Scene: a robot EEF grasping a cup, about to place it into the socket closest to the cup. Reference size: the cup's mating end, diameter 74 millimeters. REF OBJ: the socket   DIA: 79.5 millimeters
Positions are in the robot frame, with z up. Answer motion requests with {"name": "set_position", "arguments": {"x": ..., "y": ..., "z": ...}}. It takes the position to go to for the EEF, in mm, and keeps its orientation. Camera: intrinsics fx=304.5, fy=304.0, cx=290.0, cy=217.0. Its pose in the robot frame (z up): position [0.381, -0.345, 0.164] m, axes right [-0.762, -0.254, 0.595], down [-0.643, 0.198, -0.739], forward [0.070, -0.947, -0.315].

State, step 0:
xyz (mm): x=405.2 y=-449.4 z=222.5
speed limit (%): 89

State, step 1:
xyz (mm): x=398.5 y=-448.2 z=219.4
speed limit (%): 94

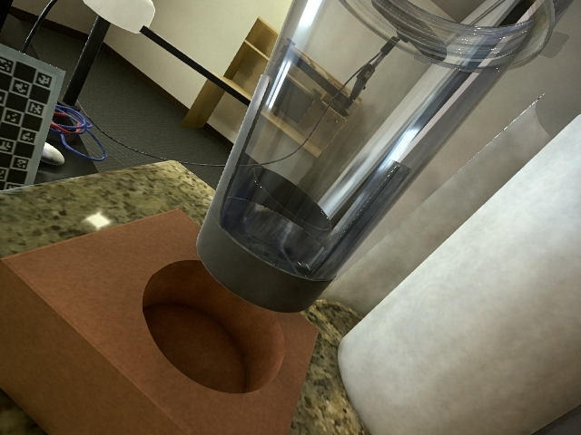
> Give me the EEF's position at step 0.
x=405.2 y=-449.4 z=222.5

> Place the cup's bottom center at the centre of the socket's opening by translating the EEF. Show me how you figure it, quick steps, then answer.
Now at x=398.5 y=-448.2 z=219.4
Move by x=-2.4 y=12.7 z=-27.0
x: 398.5 - 2.4 = 396.1
y: -448.2 + 12.7 = -435.5
z: 219.4 - 27.0 = 192.4
Answer: {"name": "set_position", "arguments": {"x": 396.1, "y": -435.5, "z": 192.4}}
